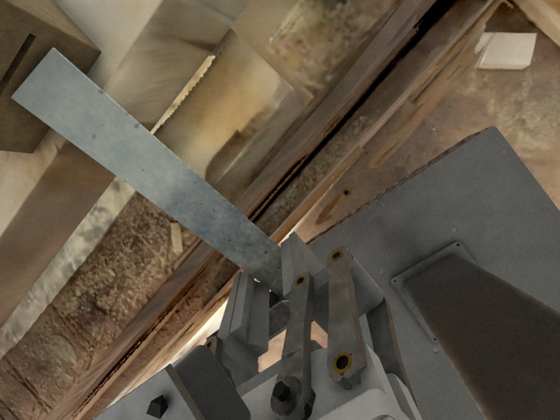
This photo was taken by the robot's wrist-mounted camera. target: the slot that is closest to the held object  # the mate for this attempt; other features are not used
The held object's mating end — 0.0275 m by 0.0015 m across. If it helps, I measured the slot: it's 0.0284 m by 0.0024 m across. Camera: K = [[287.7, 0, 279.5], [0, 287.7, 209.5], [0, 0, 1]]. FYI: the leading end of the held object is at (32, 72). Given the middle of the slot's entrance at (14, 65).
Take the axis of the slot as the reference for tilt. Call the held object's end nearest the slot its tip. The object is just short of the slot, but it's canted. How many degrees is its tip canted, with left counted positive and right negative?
+12°

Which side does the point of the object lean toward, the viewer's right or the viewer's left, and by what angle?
The viewer's left, 12°

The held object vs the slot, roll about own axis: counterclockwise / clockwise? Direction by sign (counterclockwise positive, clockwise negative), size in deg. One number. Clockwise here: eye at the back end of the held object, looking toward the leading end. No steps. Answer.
0

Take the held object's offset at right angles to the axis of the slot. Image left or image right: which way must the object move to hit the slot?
Image left

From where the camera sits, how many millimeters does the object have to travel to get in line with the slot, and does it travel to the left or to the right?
3.0 mm, to the left

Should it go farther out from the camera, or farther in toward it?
Farther in toward the camera, 3.0 mm.

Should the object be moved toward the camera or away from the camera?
toward the camera

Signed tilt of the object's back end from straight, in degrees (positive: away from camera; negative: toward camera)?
+34°

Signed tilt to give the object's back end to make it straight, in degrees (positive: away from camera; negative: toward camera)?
-34°

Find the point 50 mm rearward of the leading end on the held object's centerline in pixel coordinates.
(141, 161)

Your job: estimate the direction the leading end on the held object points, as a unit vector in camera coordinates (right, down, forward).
[-0.62, -0.61, -0.50]

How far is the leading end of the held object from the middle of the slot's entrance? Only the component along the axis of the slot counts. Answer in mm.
3.1 mm

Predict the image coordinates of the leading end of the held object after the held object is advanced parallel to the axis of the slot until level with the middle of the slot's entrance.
(27, 67)
